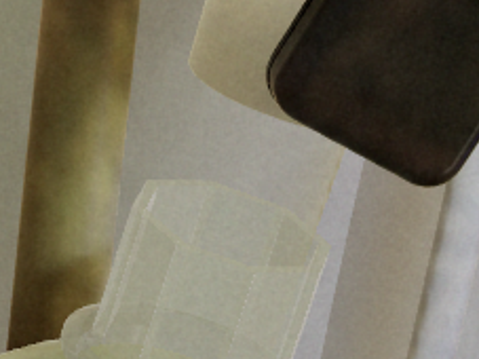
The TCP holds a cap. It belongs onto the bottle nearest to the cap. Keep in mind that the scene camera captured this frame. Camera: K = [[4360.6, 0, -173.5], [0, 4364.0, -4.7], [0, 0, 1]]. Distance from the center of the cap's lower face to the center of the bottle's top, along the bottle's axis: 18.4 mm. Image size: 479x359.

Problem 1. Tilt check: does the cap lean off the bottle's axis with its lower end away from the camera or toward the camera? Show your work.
Lower end at (316, 95)
10 mm back along its center line: (341, 6)
If it were straight, that would be at (345, 10)
The difference has a component of 2.5 px away from the camera
At about 3.0 px/mm, that's 2.5 / 3.0 = 0.8 mm
Its upper end leans asin(0.8 / 10) = 5° that way, so its lower end points toward the camera
So: Toward
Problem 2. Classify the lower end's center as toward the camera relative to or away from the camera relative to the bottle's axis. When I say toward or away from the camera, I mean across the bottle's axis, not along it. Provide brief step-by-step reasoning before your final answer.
Lower end at (316, 95), bottle at (232, 225)
Gap along the axis ≈ 18.4 mm
Pushed straight on, it lands at (264, 250)
Its miss has a component of 12.7 px toward the camera
Scale that way ≈ 3.42 px/mm
Offset = 12.7 / 3.42 = 3.7 mm
So: Toward
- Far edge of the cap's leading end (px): (327, 64)
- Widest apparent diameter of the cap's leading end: 266 px
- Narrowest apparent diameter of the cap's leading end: 67 px
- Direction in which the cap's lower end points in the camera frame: [-0.23, 0.94, 0.26]
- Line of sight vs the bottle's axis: 69°
